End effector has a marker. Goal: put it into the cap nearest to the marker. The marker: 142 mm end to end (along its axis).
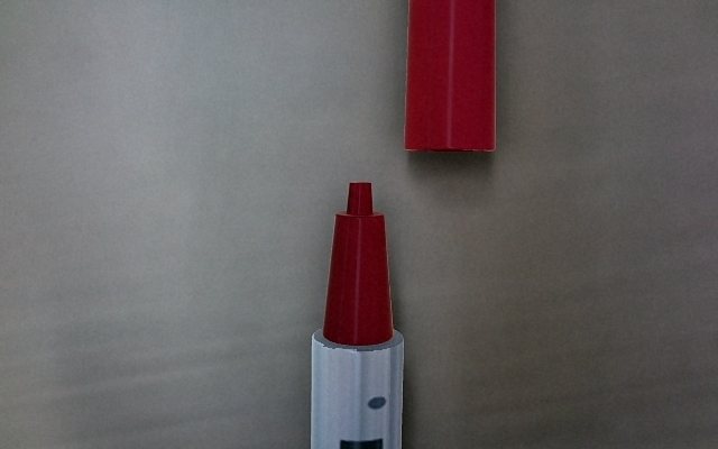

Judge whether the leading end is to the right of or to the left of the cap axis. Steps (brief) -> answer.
Leading end at (360, 182), cap at (449, 150)
Gap along the axis ≈ 5.5 mm
Pushed straight in, it lands at (360, 147)
Its miss has a component of 88.3 px to the left
Scale that way ≈ 5.81 px/mm
Offset = 88.3 / 5.81 = 15.2 mm
Answer: left

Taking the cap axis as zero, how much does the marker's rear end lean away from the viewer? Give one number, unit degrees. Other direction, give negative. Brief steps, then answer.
If it were straight, the marker would be seen about 92° from end-on
It's seen about 95° from end-on
Its rear end leans 95 - 92 = 3° away from the viewer, so its leading end points toward the viewer
Answer: 3

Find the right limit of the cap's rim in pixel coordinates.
(488, 150)

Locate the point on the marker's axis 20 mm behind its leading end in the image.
(358, 302)

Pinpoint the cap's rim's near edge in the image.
(451, 149)

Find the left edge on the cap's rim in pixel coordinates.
(410, 150)

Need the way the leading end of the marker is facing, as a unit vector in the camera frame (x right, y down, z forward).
[0.02, -0.99, -0.15]

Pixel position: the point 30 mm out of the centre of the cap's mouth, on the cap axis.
(446, 311)

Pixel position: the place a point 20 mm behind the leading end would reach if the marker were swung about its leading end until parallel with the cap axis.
(359, 304)

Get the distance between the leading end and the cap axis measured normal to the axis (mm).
22.9
